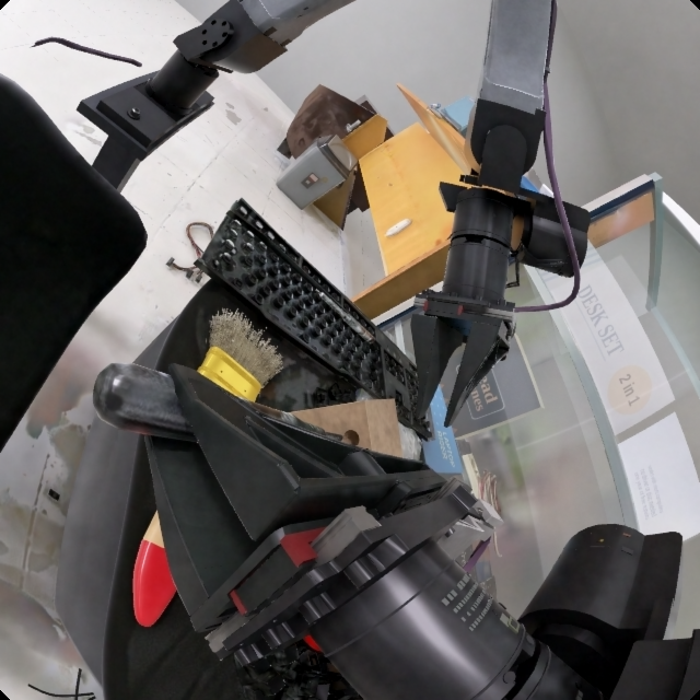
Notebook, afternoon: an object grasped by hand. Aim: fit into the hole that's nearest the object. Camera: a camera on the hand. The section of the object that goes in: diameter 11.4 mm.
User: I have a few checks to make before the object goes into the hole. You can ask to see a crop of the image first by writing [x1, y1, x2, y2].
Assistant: [310, 390, 420, 500]
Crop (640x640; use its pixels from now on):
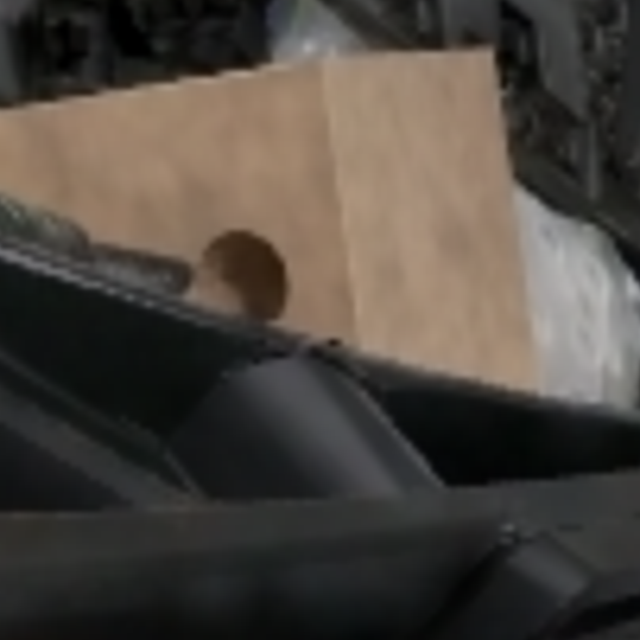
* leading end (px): (178, 276)
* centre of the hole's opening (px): (241, 284)
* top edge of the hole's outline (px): (230, 230)
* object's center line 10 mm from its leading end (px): (128, 270)
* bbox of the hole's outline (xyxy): [196, 230, 288, 337]
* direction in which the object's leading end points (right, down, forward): [0.52, 0.29, 0.80]
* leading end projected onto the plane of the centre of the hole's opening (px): (235, 265)
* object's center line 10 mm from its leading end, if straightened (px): (127, 287)

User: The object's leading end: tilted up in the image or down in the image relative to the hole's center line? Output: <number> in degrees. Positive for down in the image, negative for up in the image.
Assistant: +10

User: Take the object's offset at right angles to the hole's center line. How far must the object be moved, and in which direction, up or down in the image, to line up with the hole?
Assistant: 2.4 mm down

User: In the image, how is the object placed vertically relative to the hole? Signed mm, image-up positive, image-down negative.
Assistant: +2.4 mm
